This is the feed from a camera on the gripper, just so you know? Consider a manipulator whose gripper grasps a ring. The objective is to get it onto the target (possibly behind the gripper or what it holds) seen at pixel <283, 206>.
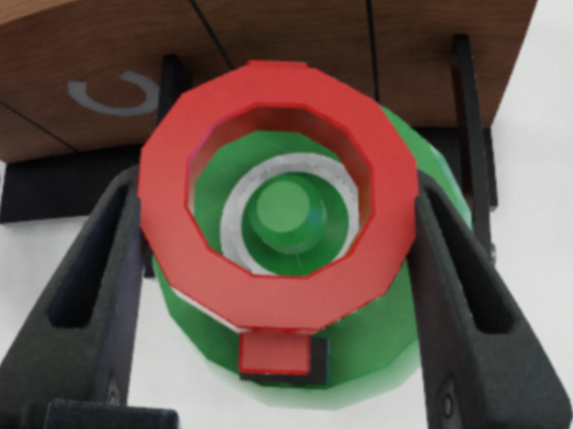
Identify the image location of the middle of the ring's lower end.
(276, 205)

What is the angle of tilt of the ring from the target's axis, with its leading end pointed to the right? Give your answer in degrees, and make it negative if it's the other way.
-15

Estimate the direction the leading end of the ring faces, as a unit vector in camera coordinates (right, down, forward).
[0.04, 0.11, 0.99]

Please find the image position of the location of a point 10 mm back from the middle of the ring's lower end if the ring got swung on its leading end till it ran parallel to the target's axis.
(267, 193)

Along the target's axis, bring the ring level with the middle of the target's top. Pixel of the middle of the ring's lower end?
(284, 217)

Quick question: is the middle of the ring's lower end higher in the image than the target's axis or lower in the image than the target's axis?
lower

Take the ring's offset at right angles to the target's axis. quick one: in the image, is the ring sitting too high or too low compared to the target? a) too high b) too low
b

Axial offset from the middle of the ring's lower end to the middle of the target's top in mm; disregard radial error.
10.3 mm

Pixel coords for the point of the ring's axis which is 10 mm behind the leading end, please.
(279, 191)

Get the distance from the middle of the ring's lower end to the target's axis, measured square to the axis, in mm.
3.1
